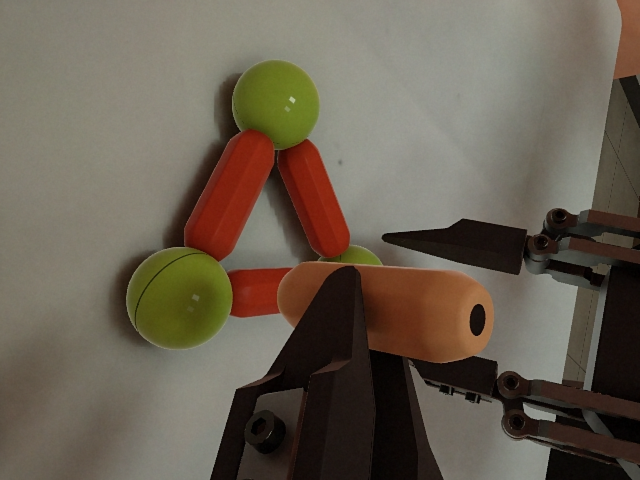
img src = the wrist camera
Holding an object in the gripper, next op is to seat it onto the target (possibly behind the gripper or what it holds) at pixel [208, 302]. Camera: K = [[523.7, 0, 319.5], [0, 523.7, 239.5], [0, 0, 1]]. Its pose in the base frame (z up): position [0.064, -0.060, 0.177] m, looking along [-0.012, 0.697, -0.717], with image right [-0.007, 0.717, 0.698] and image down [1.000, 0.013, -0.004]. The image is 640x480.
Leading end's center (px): (233, 286)
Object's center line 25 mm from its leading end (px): (290, 294)
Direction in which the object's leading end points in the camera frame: [-0.71, -0.02, 0.71]
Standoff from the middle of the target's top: 16.3 mm
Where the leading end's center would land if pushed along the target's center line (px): (202, 283)
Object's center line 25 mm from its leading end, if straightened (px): (289, 292)
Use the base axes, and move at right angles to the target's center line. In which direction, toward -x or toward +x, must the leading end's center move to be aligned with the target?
+x
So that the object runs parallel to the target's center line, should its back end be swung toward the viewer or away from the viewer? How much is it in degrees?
1° toward
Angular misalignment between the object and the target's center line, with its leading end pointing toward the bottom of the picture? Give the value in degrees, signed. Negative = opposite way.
-1
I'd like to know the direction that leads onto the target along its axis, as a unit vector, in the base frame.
[0.00, 0.00, -1.00]
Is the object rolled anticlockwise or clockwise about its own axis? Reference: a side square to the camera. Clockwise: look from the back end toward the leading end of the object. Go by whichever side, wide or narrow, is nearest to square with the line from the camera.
Anticlockwise
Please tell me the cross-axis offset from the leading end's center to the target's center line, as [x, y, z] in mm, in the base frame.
[5.9, 2.1, 0.0]
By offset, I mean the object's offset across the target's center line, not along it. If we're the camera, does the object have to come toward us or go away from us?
away from us
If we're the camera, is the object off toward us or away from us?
toward us
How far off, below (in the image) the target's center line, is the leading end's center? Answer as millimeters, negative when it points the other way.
-5.5
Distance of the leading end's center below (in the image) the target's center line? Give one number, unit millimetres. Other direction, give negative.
-5.5
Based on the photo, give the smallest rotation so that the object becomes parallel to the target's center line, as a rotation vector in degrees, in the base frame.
[1, -1, 0]
